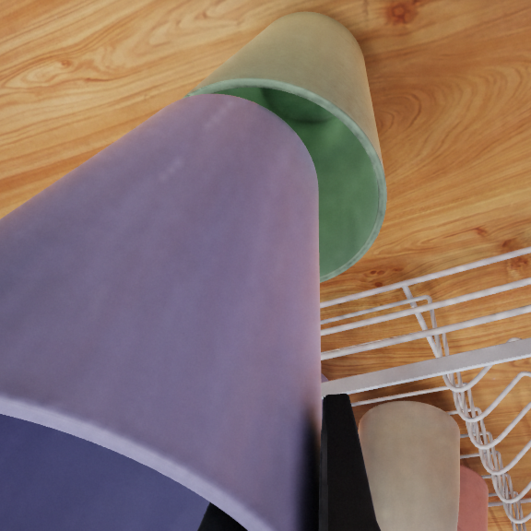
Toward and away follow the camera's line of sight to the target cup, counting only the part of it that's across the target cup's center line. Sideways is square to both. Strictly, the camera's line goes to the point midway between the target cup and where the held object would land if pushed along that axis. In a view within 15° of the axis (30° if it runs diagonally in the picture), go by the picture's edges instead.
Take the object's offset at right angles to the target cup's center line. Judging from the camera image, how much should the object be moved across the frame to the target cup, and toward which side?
14 mm toward the right

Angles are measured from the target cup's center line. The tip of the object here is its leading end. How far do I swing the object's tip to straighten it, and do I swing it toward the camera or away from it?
3°, toward the camera

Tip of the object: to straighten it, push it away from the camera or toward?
Toward

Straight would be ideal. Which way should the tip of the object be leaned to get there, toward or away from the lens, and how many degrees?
Toward the lens, 3°

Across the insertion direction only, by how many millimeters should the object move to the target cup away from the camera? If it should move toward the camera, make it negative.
+9 mm
